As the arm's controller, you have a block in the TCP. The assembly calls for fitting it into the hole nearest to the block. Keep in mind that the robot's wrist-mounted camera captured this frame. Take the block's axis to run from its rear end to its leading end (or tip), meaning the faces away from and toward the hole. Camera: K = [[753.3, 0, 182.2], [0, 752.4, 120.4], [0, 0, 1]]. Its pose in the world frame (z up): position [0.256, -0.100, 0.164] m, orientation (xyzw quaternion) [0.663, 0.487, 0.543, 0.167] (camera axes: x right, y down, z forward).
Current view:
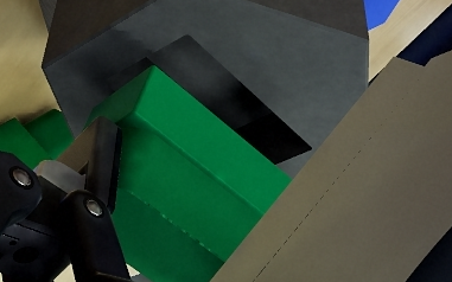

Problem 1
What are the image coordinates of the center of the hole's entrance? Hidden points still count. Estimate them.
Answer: [212, 116]
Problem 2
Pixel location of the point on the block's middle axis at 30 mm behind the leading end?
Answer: [173, 227]
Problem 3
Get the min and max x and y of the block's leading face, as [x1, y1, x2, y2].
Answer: [91, 63, 306, 221]
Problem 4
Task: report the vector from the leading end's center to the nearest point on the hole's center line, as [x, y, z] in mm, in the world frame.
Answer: [-0.3, 2.9, 2.2]
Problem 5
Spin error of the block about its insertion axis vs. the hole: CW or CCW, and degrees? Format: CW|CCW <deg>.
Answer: CCW 10
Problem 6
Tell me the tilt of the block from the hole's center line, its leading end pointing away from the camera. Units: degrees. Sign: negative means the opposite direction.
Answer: 4
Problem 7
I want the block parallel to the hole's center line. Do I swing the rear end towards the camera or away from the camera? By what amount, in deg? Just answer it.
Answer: away, 4°
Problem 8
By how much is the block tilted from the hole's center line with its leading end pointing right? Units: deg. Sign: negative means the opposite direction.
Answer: 12
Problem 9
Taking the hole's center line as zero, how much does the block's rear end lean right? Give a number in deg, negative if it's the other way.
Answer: -12
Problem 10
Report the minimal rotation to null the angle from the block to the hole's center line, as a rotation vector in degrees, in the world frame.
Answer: [-12, 4, 0]
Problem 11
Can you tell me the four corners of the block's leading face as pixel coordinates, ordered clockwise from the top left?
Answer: [91, 109], [153, 63], [306, 190], [236, 221]
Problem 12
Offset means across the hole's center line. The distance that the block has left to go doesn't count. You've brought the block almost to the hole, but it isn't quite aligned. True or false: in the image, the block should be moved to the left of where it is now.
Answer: False
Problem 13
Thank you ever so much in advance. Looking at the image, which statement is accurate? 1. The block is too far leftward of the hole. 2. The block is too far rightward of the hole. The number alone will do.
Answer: 1
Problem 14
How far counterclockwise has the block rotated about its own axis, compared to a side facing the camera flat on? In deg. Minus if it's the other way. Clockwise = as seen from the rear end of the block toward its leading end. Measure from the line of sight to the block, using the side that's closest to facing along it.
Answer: -30
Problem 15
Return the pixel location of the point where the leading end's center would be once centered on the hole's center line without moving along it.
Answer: [211, 150]
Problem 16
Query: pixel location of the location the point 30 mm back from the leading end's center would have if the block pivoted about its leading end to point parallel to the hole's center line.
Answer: [194, 234]
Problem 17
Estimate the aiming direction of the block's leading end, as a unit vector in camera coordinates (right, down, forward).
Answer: [0.25, -0.70, 0.66]
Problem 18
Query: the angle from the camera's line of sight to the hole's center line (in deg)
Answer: 50°
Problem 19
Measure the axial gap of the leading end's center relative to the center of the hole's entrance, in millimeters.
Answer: 13.5 mm
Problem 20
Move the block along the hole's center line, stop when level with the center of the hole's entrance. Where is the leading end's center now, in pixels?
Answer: [200, 116]
